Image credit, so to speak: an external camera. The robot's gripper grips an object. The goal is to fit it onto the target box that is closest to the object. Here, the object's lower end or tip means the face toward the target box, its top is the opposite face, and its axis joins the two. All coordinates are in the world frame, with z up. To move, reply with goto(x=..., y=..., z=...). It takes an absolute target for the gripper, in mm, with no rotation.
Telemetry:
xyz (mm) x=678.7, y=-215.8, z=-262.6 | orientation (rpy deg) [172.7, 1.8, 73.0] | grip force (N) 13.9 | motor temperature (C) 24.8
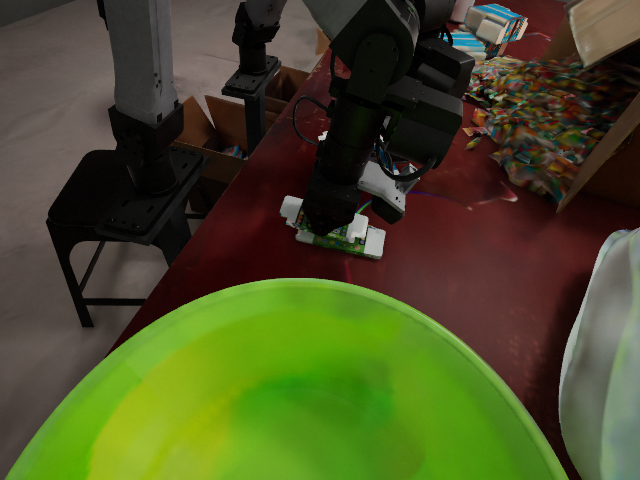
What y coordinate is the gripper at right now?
-215.8
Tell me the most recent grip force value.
13.9 N
